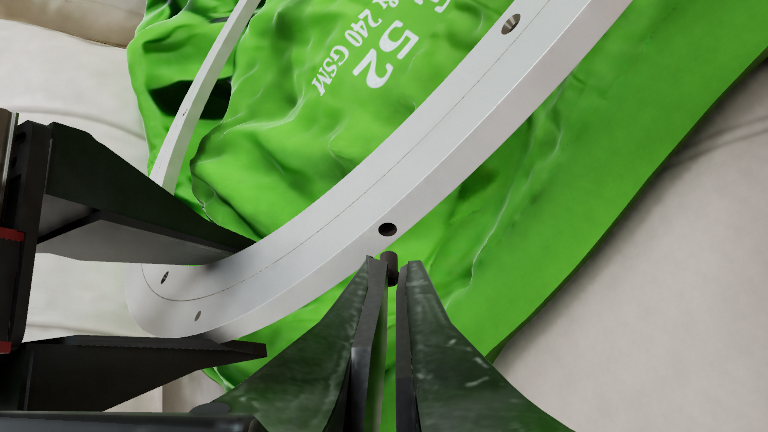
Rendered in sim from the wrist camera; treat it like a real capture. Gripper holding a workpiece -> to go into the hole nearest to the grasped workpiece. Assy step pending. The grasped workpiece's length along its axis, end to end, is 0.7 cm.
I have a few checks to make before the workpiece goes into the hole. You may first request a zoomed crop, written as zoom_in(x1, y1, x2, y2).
zoom_in(340, 190, 440, 290)
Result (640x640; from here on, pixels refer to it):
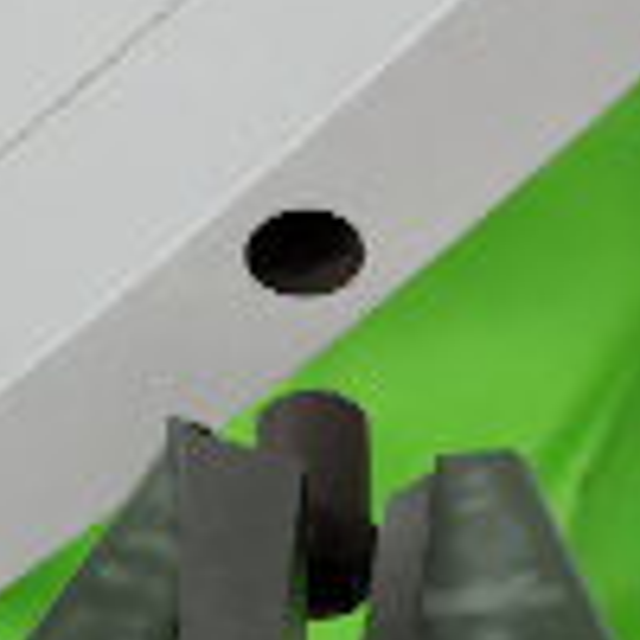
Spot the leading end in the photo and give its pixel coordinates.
(311, 429)
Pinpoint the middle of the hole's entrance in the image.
(305, 253)
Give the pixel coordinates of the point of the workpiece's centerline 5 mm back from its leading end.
(313, 537)
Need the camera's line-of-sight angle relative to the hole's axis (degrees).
43
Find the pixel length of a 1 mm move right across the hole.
27.3
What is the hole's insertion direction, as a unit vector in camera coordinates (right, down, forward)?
[-0.02, -0.67, 0.75]
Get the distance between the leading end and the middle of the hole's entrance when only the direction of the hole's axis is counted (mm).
8.5
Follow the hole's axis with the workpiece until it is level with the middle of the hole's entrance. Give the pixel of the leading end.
(305, 265)
